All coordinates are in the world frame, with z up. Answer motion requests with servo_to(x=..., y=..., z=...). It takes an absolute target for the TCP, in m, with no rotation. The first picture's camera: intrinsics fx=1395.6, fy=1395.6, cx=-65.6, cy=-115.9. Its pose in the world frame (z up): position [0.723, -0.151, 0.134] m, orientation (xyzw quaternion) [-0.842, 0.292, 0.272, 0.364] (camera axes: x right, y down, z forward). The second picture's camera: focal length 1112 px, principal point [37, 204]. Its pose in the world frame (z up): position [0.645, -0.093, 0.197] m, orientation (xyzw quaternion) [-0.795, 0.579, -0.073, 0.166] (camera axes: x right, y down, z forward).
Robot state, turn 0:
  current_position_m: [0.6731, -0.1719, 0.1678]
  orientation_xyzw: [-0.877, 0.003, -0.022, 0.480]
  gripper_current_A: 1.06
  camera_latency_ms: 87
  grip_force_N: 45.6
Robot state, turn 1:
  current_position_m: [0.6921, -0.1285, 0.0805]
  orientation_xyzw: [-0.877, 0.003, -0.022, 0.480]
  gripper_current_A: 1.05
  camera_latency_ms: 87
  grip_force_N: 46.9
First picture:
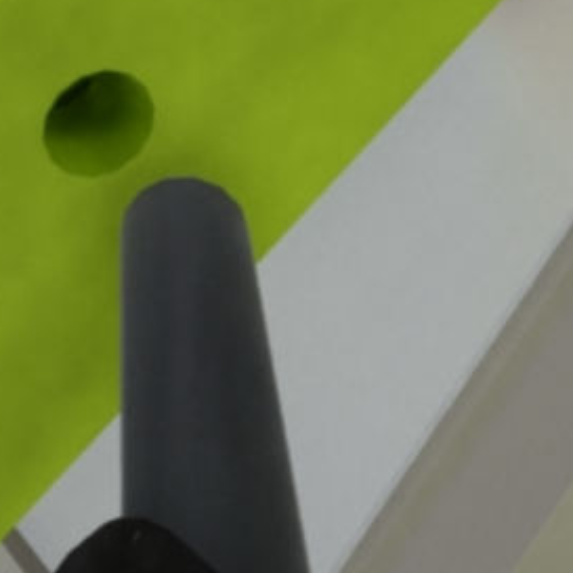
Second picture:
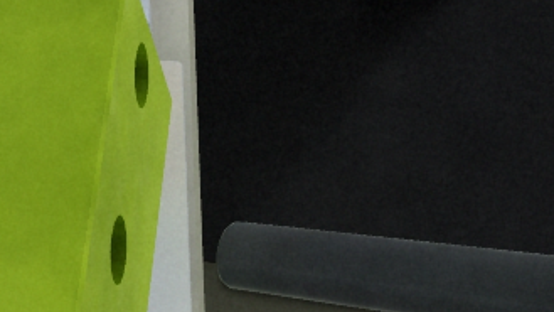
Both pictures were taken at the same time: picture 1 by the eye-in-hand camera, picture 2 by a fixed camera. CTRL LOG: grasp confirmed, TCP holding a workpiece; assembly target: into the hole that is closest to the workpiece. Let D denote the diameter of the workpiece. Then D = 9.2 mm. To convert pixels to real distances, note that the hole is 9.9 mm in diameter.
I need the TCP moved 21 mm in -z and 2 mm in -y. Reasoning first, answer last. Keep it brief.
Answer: Now at [0.6921, -0.1285, 0.0805]
Move by [0.0000, -0.0020, -0.0210]
x: 0.6921 + 0.0000 = 0.6921
y: -0.1285 - 0.0020 = -0.1305
z: 0.0805 - 0.0210 = 0.0595
=> servo_to(x=0.6921, y=-0.1305, z=0.0595)
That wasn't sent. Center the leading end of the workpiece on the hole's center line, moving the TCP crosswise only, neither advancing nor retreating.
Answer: servo_to(x=0.6920, y=-0.1285, z=0.0806)
